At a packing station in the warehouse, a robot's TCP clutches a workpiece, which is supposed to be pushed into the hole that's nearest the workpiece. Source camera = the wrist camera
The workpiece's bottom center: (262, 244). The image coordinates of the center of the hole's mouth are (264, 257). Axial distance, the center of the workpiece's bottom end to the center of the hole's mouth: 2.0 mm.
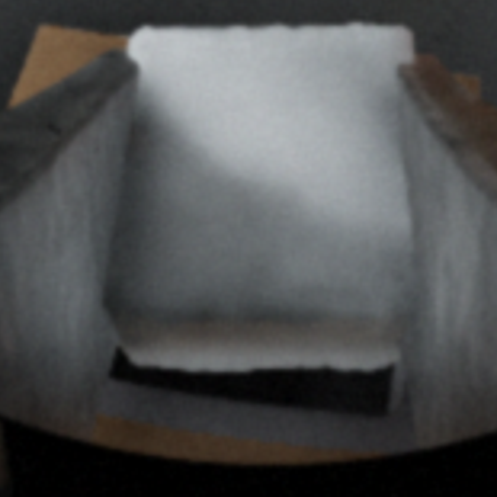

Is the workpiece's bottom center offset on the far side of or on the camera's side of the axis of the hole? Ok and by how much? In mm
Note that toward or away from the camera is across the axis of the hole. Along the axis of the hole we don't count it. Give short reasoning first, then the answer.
Bottom at (262, 244), hole at (264, 257)
Gap along the axis ≈ 2.0 mm
Pushed straight in, it lands at (262, 251)
Its miss has a component of 6.4 px away from the camera
Scale that way ≈ 6.86 px/mm
Offset = 6.4 / 6.86 = 0.9 mm
=> Far side, 0.9 mm
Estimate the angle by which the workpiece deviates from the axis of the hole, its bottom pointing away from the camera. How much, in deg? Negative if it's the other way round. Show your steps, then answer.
If it were straight, the workpiece would be seen about 25° from end-on
It's seen about 19° from end-on
Its upper end leans 25 - 19 = 6° towards the camera, so its bottom points away from the camera
=> 6
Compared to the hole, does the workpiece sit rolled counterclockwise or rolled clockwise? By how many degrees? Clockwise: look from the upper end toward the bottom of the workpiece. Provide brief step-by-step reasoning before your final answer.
Across its bottom, its midline runs from (129, 241) to (396, 243)
Matched to the hole, that would run from (132, 224) to (395, 260)
So it's rolled about 8° counterclockwise
=> Counterclockwise, 8°
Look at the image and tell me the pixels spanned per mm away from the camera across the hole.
6.9
